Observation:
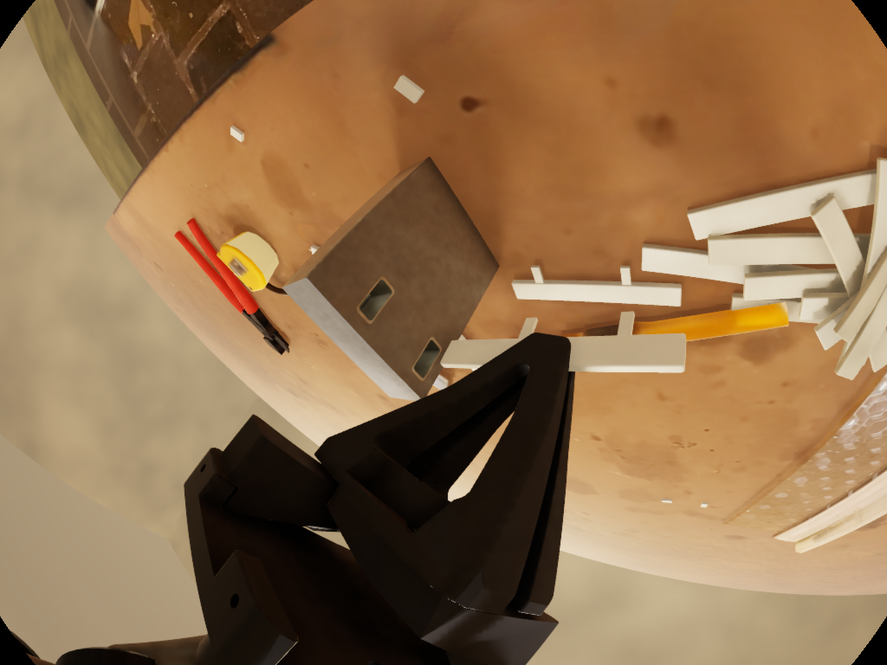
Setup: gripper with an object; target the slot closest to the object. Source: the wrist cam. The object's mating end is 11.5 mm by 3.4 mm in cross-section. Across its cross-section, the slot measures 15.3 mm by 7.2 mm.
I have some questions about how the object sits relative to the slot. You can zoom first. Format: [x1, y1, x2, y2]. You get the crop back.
[390, 290, 510, 410]
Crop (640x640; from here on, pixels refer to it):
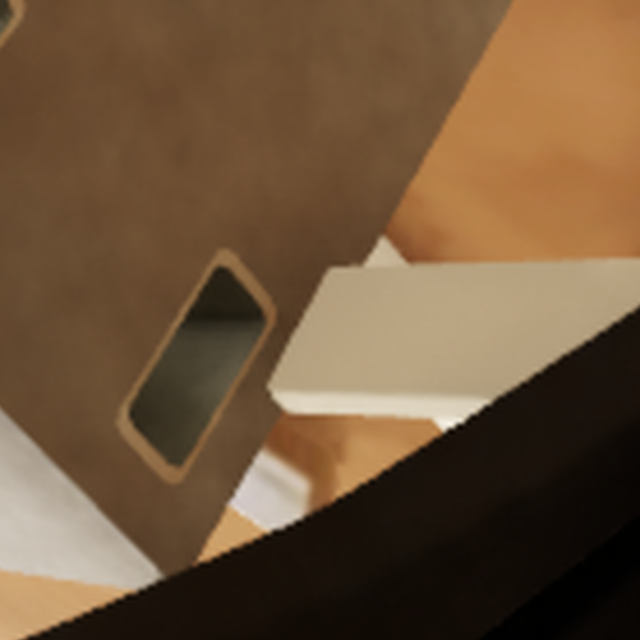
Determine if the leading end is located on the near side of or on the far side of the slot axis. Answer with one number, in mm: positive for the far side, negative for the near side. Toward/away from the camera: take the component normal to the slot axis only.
+3
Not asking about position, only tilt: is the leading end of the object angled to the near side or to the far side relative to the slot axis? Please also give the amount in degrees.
near side, 1.3°
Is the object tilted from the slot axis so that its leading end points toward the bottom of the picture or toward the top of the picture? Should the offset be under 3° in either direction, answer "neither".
neither
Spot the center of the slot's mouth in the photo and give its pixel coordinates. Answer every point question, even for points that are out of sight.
(199, 365)
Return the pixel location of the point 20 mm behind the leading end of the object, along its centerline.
(531, 339)
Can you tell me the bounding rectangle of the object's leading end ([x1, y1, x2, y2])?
[259, 262, 350, 416]
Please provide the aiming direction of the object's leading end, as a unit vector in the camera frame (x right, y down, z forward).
[-0.74, 0.03, 0.67]
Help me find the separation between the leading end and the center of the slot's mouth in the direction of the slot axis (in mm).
8 mm
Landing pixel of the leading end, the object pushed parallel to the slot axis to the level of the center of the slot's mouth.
(226, 338)
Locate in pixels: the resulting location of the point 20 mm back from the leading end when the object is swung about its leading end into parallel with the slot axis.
(527, 337)
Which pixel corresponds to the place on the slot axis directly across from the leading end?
(279, 366)
